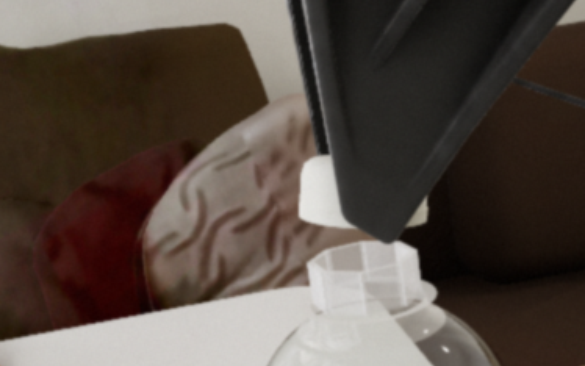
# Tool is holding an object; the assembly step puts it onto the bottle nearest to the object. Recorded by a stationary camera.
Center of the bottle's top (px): [361, 256]
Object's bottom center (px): [362, 216]
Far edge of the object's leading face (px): [360, 206]
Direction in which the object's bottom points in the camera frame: [-0.01, 0.98, 0.18]
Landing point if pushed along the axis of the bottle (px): [365, 238]

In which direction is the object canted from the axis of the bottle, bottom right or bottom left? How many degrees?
Left, 9°

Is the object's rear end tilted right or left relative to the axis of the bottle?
Right

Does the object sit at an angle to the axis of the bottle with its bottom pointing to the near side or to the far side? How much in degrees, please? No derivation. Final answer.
Near side, 4°

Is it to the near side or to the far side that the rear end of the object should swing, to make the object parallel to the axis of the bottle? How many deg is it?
Near side, 4°

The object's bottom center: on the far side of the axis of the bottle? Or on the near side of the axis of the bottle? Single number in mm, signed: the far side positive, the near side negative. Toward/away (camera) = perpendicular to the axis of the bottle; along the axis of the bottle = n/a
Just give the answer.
13.2

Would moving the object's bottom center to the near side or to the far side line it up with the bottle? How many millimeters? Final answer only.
Near side, 13.2 mm

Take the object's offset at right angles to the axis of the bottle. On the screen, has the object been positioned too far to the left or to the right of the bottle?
It has been positioned too far to the right.

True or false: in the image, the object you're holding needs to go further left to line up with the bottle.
True
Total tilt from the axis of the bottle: 10°
